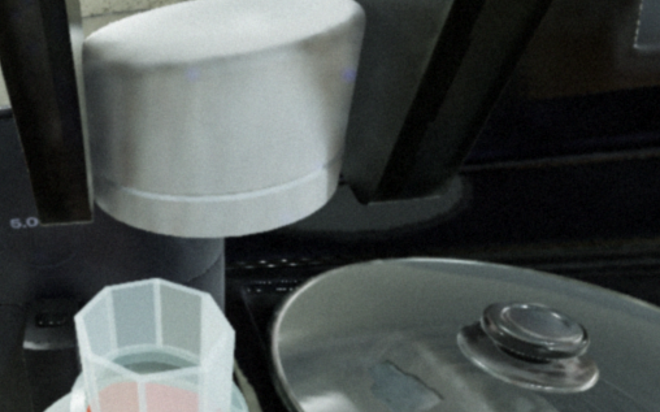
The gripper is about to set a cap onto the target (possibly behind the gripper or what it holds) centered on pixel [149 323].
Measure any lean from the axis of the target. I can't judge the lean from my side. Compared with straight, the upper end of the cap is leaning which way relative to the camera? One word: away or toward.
toward
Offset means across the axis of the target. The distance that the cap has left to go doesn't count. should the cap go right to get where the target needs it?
no
